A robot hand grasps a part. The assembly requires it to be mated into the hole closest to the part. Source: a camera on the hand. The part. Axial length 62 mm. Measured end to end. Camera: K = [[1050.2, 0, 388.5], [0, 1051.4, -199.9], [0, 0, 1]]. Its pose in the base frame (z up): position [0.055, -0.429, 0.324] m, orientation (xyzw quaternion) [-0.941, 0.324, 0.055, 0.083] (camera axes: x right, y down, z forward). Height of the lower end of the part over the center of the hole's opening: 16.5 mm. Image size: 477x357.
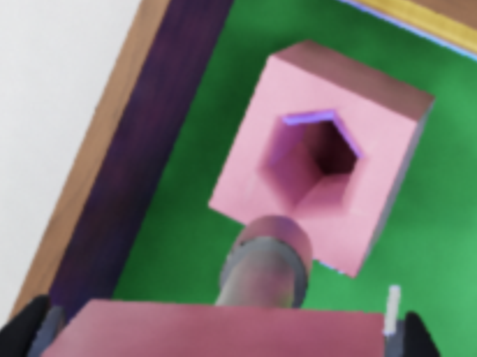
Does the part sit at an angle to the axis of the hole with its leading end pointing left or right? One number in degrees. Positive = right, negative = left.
-10
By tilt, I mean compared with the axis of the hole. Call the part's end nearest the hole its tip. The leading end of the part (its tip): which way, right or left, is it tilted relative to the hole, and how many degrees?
Left, 10°
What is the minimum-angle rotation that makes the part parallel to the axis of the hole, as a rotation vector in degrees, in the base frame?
[-4, -10, 0]
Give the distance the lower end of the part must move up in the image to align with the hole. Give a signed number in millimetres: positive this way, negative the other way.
9.0
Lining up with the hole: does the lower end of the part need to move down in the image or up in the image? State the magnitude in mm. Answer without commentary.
9.0 mm up
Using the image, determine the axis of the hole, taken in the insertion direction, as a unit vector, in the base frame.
[0.00, 0.00, -1.00]
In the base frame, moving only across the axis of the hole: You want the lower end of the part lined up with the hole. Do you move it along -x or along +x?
+x
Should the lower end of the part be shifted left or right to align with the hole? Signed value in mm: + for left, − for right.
-1.6
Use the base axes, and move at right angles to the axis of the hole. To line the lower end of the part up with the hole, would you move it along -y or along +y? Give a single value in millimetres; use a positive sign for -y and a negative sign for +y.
-6.2
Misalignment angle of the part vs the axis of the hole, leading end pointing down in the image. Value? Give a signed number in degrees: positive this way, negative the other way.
3
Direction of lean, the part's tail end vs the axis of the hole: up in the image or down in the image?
up
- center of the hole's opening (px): [311, 165]
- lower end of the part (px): [272, 256]
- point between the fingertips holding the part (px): [228, 350]
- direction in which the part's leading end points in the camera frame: [-0.02, 0.18, 0.98]
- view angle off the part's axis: 14°
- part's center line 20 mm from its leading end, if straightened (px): [229, 306]
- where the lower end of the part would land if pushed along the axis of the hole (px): [300, 224]
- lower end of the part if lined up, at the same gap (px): [284, 190]
